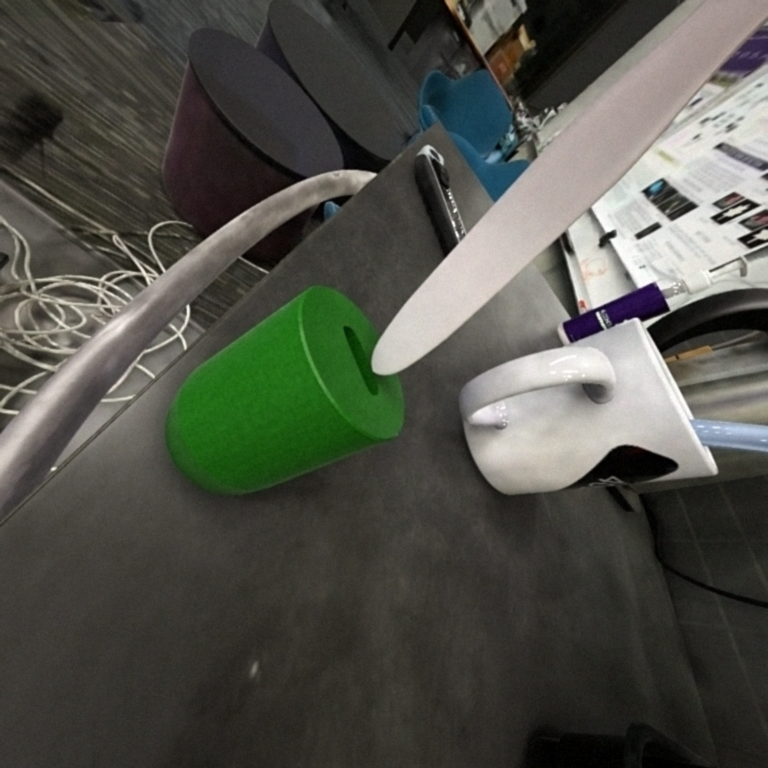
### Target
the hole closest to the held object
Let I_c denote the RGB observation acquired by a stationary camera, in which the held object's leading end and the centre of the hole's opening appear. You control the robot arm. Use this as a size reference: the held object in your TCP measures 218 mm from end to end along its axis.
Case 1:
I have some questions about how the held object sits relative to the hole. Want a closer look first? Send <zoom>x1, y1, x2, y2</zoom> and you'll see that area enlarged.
<zoom>270, 210, 580, 520</zoom>
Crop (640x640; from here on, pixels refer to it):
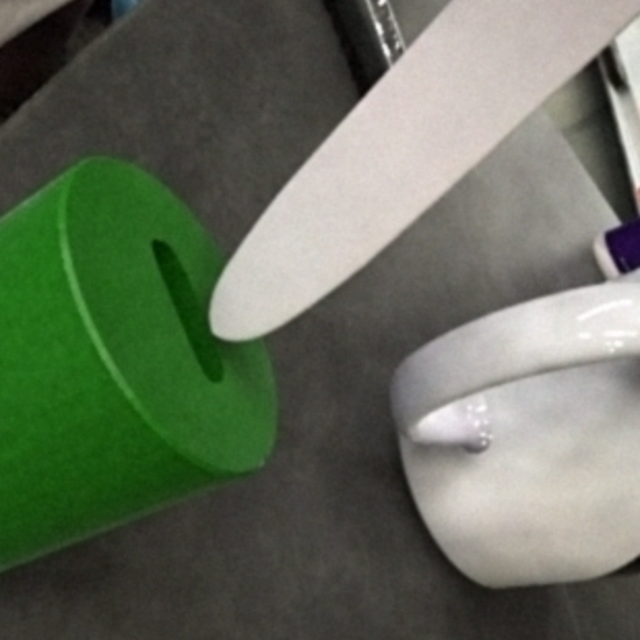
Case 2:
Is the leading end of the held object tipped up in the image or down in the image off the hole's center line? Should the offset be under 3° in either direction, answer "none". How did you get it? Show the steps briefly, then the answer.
Leading end at [216, 332]
30 mm back along its center line: [387, 159]
If it were straight, that would be at [432, 223]
The difference has a component of 77.3 px up in the image
At about 8.83 px/mm, that's 77.3 / 8.83 = 8.8 mm
Its tail end leans asin(8.8 / 30) = 17° that way, so its leading end points down in the image
Answer: Down
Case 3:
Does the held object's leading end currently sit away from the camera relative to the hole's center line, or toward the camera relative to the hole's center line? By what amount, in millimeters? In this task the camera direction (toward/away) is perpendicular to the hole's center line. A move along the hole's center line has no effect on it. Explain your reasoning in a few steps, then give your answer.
Leading end at [216, 332], hole at [190, 310]
Gap along the axis ≈ 1.0 mm
Pushed straight in, it lands at [210, 335]
Its miss has a component of 6.0 px away from the camera
Scale that way ≈ 3.11 px/mm
Offset = 6.0 / 3.11 = 1.9 mm
Answer: 1.9 mm away
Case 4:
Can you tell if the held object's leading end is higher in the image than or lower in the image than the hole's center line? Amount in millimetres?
4.2 mm lower
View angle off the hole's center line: 66°
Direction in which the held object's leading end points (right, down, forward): [-0.66, 0.64, 0.39]
